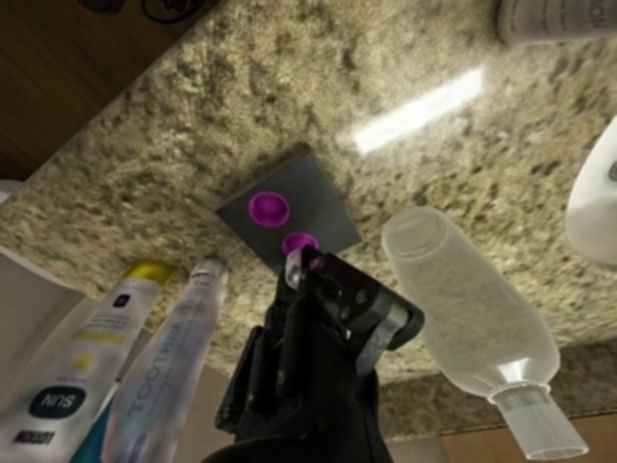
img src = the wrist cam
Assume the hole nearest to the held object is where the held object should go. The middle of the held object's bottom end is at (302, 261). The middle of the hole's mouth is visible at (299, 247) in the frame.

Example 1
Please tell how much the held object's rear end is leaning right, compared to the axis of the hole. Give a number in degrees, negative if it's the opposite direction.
3

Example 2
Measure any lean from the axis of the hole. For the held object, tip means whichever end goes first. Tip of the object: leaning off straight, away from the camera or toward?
Away

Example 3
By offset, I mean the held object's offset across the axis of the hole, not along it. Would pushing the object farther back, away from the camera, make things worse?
Yes
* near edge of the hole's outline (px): (300, 233)
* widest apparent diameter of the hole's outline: 33 px
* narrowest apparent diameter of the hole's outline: 25 px
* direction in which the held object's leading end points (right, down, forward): [-0.04, -0.50, 0.86]
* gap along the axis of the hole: 16.3 mm
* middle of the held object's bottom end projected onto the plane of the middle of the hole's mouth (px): (303, 249)
